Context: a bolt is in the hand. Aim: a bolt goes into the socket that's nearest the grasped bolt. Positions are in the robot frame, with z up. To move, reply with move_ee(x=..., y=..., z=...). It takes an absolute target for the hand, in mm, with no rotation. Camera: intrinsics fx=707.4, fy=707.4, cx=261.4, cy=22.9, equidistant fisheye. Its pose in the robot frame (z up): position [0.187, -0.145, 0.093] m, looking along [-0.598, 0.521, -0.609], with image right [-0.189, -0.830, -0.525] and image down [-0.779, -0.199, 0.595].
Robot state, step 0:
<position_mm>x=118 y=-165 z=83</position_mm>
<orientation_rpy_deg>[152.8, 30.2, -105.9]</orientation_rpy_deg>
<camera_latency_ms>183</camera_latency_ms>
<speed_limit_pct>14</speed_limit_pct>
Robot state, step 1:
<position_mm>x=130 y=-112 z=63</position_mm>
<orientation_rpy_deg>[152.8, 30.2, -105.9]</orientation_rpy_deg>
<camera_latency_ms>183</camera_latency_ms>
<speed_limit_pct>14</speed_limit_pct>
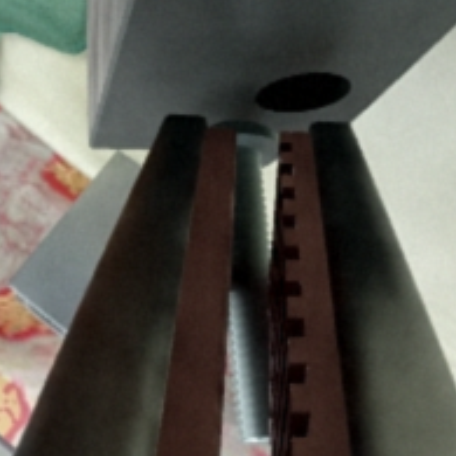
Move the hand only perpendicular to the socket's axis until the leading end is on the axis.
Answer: move_ee(x=131, y=-120, z=58)

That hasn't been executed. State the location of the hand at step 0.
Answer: x=118 y=-165 z=83

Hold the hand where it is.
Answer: move_ee(x=130, y=-112, z=63)
